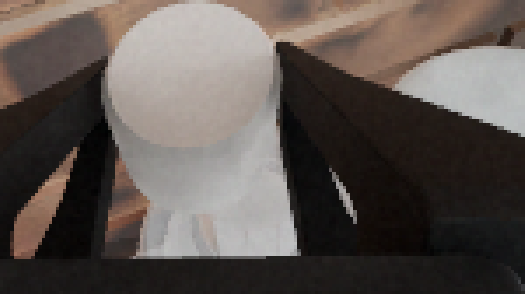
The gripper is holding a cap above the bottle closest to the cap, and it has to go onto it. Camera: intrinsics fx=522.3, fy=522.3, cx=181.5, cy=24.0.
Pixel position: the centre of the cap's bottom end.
(198, 134)
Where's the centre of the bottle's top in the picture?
(247, 171)
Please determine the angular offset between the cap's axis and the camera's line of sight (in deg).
25
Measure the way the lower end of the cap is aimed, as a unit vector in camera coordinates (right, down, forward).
[0.08, 0.60, 0.79]
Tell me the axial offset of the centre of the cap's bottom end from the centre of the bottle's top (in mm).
19.9
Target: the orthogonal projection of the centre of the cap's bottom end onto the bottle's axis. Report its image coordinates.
(244, 131)
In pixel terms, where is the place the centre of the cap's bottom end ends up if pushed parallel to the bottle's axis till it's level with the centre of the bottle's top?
(205, 173)
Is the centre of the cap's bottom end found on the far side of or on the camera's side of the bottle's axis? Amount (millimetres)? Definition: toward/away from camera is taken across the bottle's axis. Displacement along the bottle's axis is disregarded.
0.7 mm to the far side
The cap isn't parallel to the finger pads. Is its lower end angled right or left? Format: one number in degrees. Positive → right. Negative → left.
0
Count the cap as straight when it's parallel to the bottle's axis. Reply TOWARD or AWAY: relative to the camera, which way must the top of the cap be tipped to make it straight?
AWAY
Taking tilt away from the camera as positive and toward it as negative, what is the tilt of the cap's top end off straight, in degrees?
-7°
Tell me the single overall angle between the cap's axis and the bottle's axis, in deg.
7
